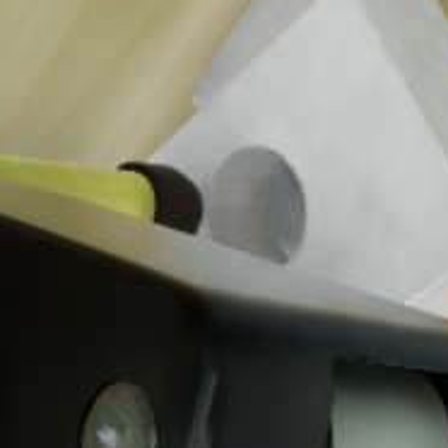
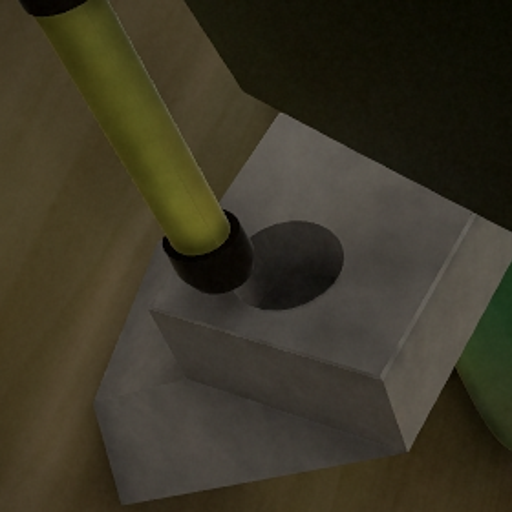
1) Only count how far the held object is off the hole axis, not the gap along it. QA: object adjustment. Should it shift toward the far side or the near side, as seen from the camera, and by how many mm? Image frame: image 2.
Far side, 1.5 mm
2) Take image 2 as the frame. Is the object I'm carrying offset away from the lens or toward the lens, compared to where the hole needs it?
It's offset toward the lens.
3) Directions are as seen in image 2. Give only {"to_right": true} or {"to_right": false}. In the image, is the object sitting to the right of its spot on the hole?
{"to_right": false}
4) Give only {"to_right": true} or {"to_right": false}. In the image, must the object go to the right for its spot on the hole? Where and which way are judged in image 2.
{"to_right": true}
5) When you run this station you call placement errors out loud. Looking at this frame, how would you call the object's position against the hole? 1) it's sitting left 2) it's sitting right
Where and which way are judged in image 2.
1
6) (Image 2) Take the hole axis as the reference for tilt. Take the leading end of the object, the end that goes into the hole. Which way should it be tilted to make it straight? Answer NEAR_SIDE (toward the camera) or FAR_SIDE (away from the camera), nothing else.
FAR_SIDE
